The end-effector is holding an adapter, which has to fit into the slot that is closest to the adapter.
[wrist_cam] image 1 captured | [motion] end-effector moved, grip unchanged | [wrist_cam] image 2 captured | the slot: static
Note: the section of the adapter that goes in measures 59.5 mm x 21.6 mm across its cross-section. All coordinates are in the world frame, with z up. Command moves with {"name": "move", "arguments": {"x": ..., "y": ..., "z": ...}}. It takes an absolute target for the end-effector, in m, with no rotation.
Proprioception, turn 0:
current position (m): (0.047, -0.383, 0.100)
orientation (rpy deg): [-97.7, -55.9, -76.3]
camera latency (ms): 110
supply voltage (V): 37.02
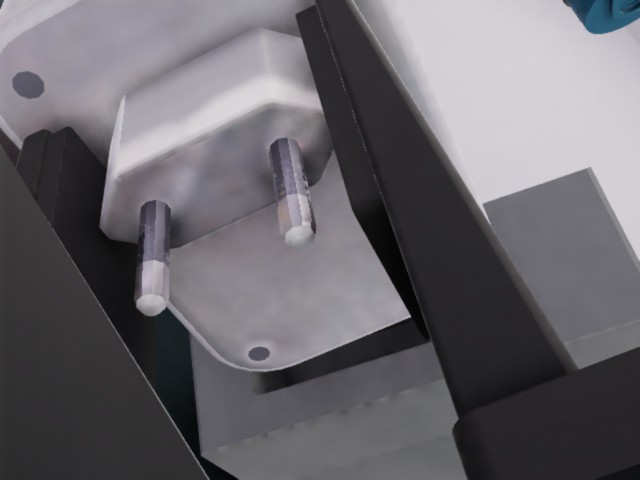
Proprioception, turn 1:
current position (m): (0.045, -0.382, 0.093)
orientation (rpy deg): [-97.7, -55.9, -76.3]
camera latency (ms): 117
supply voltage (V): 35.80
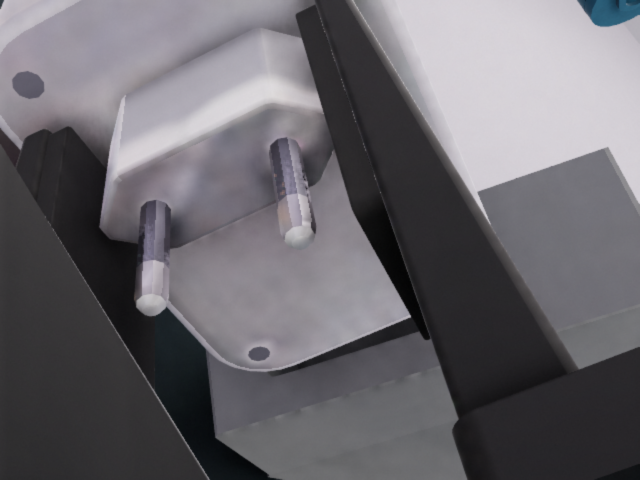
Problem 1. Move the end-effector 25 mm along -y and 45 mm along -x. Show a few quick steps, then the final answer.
Now at (0.045, -0.382, 0.093)
Move by (-0.045, -0.025, 0.000)
x: 0.045 - 0.045 = 0.000
y: -0.382 - 0.025 = -0.407
z: 0.093 + 0.000 = 0.093
Answer: {"name": "move", "arguments": {"x": 0.000, "y": -0.407, "z": 0.093}}
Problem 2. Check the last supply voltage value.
35.80 V
